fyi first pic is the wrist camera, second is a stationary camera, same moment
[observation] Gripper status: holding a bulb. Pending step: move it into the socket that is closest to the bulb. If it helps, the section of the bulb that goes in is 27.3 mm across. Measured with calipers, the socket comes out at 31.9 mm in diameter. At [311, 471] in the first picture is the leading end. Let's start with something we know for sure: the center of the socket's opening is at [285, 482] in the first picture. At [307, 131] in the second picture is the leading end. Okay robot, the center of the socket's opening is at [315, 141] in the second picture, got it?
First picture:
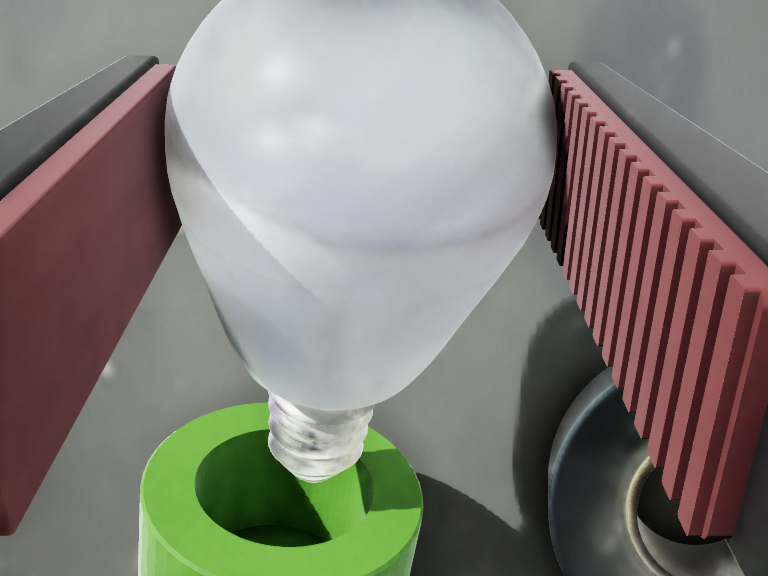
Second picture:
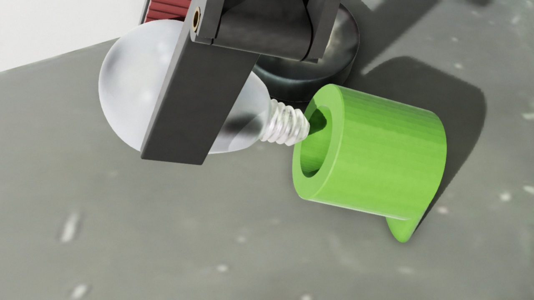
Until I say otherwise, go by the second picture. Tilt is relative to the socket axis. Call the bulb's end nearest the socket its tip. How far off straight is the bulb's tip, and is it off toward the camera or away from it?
3°, away from the camera
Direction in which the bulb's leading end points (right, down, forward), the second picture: [0.90, 0.26, 0.34]
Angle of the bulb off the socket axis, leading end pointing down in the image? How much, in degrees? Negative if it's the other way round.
3
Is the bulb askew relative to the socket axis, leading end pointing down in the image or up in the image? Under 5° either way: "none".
none
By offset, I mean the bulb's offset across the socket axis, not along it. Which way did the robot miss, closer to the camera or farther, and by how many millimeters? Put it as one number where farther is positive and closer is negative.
+2.9 mm
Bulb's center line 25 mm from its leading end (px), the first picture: [328, 356]
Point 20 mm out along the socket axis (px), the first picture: [297, 389]
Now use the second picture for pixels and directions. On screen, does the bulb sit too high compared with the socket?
Yes
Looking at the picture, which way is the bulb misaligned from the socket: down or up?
Up
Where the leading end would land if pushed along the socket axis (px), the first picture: [309, 486]
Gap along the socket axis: 3.4 mm
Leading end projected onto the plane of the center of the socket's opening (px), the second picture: [314, 133]
